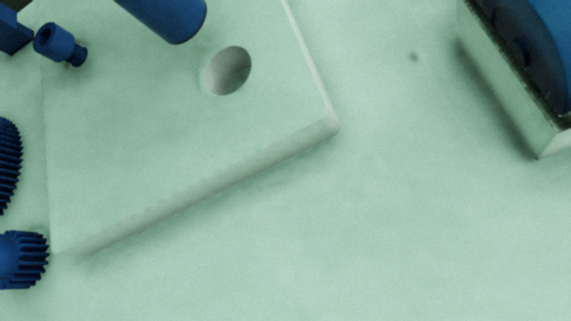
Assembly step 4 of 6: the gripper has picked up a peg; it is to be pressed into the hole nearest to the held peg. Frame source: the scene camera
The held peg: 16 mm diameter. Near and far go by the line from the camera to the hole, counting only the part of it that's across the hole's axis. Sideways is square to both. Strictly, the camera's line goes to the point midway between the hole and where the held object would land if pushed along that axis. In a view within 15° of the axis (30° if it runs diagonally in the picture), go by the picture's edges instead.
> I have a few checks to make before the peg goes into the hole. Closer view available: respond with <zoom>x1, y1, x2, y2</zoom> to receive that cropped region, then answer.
<zoom>130, 0, 270, 140</zoom>
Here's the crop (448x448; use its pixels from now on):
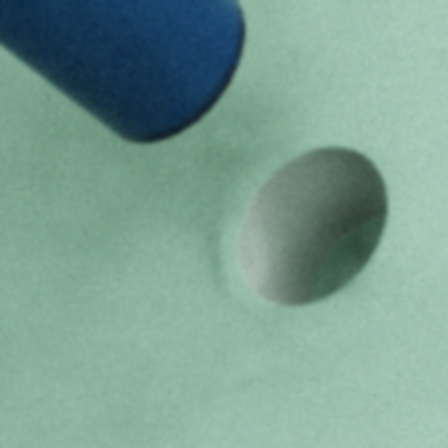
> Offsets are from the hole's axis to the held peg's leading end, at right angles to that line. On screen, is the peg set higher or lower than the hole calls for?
higher
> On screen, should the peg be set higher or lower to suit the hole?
lower
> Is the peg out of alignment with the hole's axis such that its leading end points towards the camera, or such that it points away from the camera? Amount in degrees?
towards, 1°
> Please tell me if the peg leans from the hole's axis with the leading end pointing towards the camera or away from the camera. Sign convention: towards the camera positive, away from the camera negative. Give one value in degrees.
1
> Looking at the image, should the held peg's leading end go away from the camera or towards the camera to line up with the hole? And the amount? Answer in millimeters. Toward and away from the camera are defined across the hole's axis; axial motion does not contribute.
towards, 8 mm
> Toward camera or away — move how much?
8 mm toward the camera.
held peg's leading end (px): (173, 64)
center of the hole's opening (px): (310, 224)
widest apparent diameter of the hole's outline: 173 px
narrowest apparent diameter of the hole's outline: 129 px
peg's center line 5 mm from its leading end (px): (134, 29)
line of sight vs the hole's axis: 44°
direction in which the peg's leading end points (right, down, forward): [0.41, 0.26, 0.87]
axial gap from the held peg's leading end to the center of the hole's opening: 17 mm
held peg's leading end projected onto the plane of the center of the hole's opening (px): (282, 165)
